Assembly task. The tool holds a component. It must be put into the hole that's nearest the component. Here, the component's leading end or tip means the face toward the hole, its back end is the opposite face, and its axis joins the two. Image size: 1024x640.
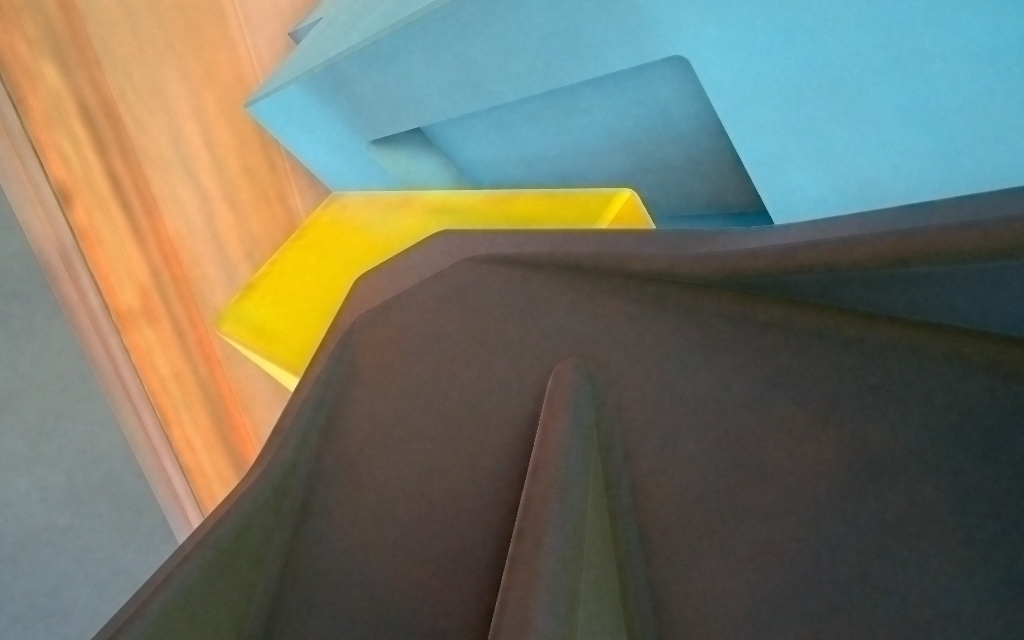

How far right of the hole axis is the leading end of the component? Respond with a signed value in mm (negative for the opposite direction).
+0.6
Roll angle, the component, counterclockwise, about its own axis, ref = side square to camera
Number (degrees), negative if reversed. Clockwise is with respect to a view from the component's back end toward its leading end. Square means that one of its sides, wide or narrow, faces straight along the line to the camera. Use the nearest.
-33
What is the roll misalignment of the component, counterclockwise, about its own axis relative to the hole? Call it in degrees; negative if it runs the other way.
-2
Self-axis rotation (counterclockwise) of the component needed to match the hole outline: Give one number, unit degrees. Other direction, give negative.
+2
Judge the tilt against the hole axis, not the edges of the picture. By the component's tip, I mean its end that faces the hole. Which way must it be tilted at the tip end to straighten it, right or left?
left
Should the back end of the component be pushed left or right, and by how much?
Right, 5°
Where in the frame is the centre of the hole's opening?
x=543, y=197
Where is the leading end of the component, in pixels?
x=504, y=266
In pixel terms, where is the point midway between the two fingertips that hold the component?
x=487, y=345
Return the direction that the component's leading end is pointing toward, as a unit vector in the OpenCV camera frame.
[0.56, -0.76, 0.33]
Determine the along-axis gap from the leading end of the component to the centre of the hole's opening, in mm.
12.4 mm
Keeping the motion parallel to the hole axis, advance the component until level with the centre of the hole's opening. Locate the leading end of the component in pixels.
x=548, y=198
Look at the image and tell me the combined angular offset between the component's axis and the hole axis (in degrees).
5 degrees
